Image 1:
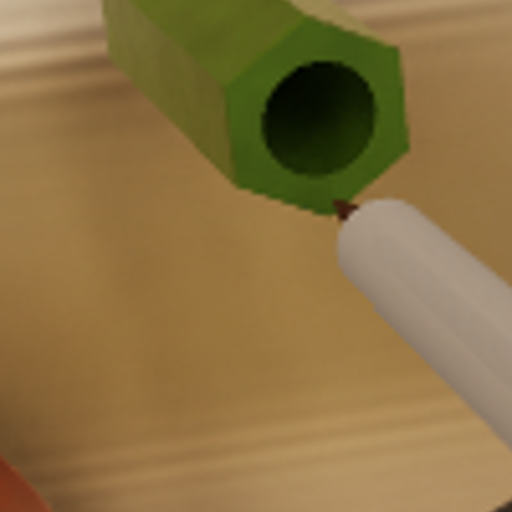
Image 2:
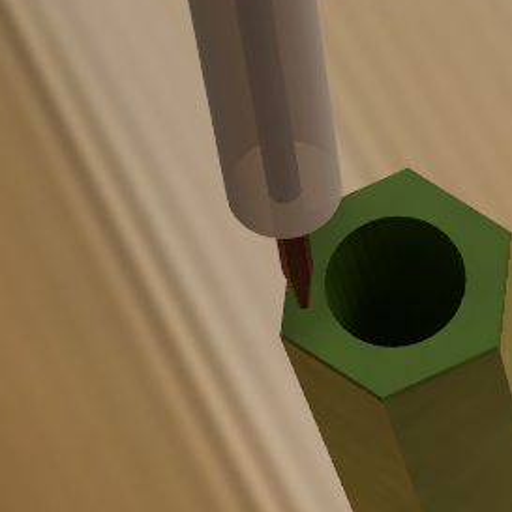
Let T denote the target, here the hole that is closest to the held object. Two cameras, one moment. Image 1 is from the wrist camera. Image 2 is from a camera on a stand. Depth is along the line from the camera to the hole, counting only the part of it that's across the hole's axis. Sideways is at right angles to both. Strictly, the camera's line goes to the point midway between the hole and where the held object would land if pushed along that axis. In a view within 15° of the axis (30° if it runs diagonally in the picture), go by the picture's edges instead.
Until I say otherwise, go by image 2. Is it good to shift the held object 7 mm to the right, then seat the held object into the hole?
Not yet. Swing the held object's back end 6° to the left and 6° toward the viewer, pivoting on its leading end. Then make that move, and push it straight in.
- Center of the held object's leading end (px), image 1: x=336, y=202
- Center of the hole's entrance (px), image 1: x=319, y=119
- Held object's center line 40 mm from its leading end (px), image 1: x=473, y=329
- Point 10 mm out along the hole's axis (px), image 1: x=359, y=152
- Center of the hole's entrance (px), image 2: x=395, y=281
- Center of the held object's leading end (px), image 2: x=303, y=304
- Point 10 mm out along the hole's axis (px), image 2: x=377, y=226
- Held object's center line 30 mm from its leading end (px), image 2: x=265, y=77
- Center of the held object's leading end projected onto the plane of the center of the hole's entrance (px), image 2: x=309, y=318
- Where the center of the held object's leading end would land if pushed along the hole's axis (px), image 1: x=326, y=193
